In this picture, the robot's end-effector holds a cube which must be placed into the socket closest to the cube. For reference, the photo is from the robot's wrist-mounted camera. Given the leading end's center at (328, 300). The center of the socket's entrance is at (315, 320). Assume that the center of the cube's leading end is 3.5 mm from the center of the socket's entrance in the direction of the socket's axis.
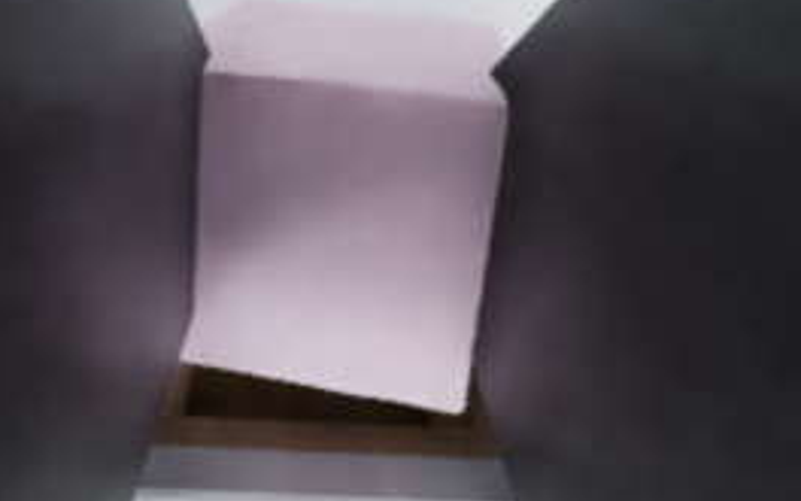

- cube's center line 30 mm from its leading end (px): (348, 74)
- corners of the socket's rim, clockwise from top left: (196, 240), (436, 252), (479, 429), (146, 414)
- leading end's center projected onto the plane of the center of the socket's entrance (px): (327, 323)
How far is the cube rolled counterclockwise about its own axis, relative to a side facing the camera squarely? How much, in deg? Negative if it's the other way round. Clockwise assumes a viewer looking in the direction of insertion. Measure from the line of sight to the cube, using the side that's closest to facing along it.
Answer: -8
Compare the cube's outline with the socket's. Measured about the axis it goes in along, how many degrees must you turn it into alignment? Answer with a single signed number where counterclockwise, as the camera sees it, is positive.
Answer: +11 degrees
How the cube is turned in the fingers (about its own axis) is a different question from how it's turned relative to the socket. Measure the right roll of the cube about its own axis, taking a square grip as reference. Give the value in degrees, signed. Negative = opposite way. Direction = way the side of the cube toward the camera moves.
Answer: -11
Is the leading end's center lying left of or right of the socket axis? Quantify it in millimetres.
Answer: right, 1.5 mm
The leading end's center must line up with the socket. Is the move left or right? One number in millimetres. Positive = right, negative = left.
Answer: -1.5
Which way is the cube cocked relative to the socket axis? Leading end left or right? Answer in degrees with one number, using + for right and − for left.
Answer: -1
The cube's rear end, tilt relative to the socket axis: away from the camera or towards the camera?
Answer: away
